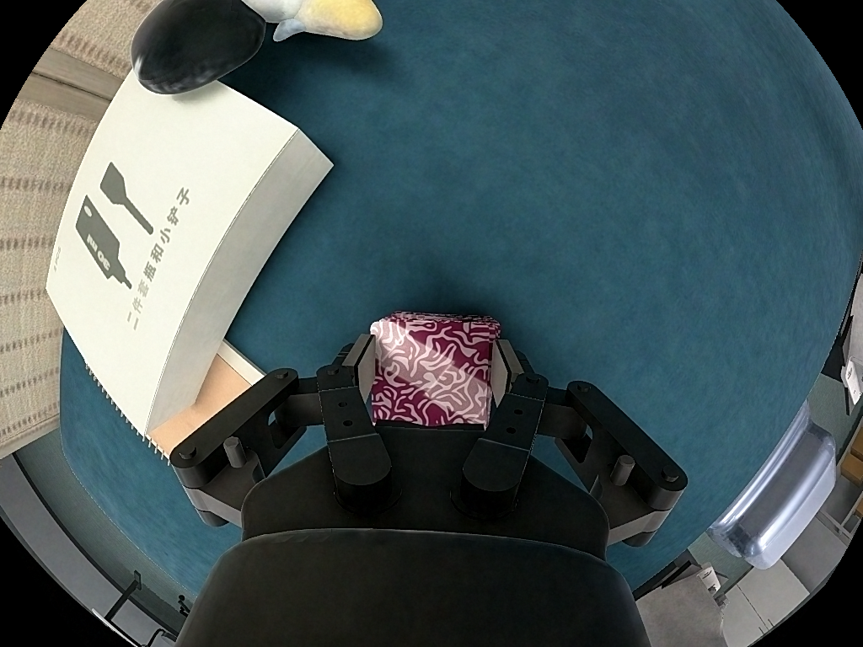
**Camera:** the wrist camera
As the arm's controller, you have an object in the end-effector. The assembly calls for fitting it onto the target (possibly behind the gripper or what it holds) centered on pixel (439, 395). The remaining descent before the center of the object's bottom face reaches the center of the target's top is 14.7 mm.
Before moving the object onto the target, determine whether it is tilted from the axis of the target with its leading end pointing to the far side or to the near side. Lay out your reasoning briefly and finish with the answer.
If it were straight, the object would be seen about 26° from end-on
It's seen about 19° from end-on
Its tail end leans 26 - 19 = 7° to the near side, so its leading end points to the far side
So: Far side
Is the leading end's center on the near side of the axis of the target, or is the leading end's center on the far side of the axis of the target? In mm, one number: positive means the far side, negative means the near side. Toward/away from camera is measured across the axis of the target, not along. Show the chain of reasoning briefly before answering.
Leading end at (433, 405), target at (439, 395)
Gap along the axis ≈ 14.7 mm
Pushed straight on, it lands at (434, 394)
Its miss has a component of 1.0 px to the near side
Scale that way ≈ 1.65 px/mm
Offset = 1.0 / 1.65 = 0.6 mm
So: -0.6
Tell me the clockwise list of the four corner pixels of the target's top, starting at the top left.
(390, 312), (501, 321), (481, 462), (386, 455)
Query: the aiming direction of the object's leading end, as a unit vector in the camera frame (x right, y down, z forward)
[0.02, -0.09, 1.00]
